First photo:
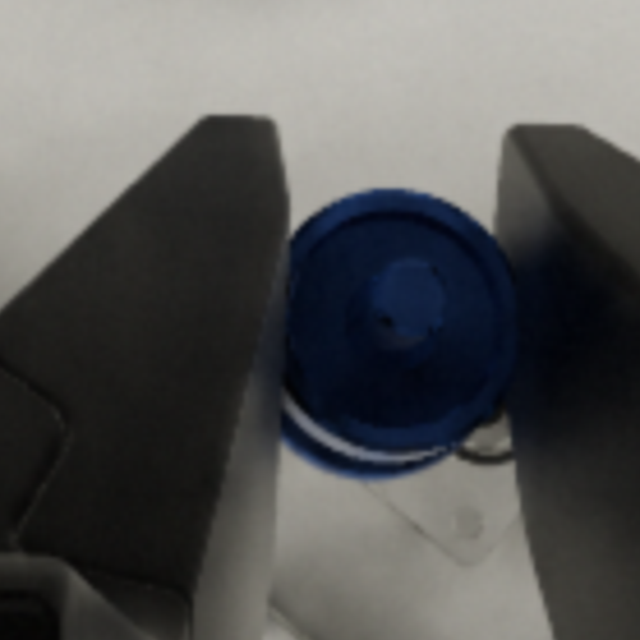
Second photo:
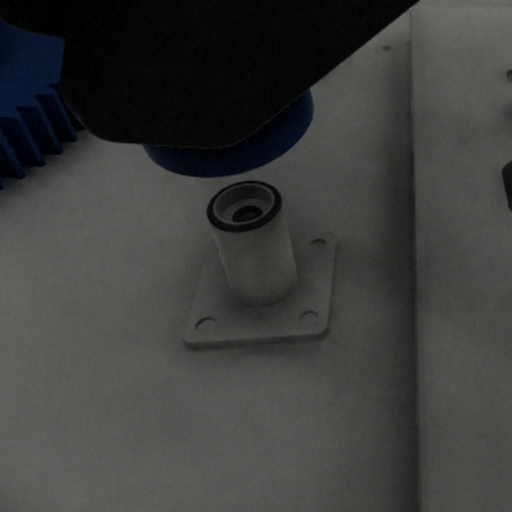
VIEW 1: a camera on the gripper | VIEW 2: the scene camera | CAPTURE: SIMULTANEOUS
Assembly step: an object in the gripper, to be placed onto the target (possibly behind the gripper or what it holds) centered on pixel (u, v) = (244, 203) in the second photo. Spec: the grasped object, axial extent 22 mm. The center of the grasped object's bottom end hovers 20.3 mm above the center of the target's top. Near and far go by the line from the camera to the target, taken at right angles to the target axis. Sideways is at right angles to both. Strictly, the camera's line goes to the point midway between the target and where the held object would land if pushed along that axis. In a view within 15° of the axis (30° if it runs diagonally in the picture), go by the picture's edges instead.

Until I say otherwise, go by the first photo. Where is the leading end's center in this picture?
(367,352)

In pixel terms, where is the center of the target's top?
(487,401)

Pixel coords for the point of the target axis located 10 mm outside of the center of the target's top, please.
(514,402)

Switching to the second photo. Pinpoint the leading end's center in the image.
(232,122)

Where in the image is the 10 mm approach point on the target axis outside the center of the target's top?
(227,139)

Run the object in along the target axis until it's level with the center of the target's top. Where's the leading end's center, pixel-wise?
(269,265)

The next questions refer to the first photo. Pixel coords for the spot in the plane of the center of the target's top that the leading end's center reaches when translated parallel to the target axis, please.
(333,356)

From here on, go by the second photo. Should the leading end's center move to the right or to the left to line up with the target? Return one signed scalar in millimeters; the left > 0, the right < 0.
0.9

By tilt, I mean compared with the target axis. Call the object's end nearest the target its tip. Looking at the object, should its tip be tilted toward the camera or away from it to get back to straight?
toward

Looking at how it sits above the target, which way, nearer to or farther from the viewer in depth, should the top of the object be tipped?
Away from the viewer

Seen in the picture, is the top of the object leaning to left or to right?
left

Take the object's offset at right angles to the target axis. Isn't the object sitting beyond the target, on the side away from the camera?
No

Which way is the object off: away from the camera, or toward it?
toward

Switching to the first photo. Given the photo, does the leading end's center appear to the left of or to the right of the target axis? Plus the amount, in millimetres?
Left, 10.3 mm

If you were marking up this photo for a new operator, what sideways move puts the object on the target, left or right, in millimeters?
Right, 10.3 mm
